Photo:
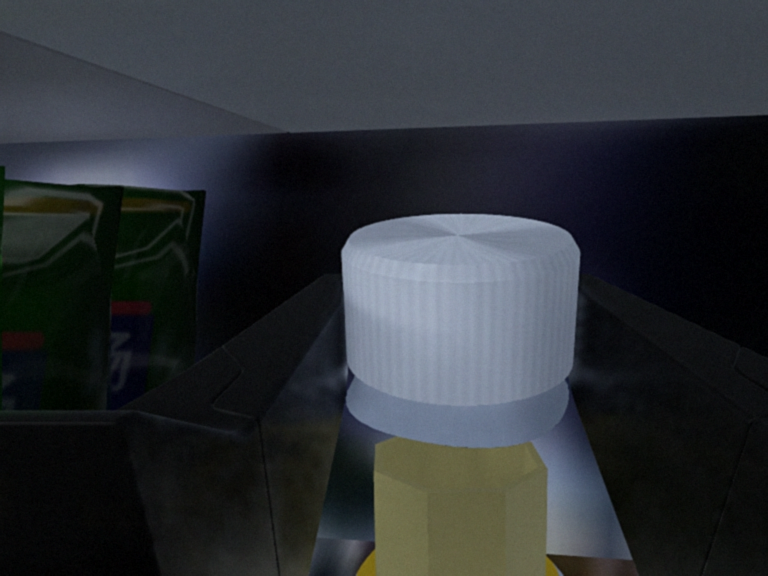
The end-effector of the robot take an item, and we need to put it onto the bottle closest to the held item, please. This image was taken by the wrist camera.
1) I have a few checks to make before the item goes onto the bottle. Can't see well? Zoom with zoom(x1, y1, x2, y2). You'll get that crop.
zoom(250, 166, 660, 576)
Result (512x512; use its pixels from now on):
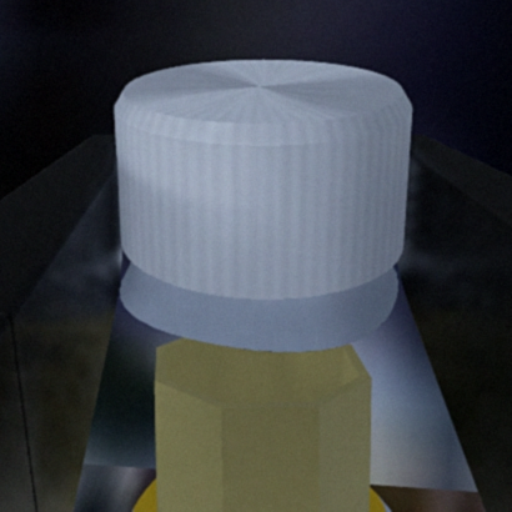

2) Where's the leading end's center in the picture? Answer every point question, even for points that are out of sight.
(259, 277)

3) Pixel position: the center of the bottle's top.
(258, 361)

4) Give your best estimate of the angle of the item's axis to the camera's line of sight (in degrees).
63

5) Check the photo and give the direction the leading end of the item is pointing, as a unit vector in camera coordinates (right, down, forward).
[0.03, 0.95, 0.30]

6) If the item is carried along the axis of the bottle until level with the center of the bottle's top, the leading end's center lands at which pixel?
(259, 371)

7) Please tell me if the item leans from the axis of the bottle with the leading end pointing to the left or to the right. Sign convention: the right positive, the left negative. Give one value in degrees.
0

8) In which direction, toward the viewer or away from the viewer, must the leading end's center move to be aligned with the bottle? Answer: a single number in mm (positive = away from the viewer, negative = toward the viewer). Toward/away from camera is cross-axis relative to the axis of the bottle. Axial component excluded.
4

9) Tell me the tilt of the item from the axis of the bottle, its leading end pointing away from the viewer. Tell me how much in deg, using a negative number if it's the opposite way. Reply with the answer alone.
10

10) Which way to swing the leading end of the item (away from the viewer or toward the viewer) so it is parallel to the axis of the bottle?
toward
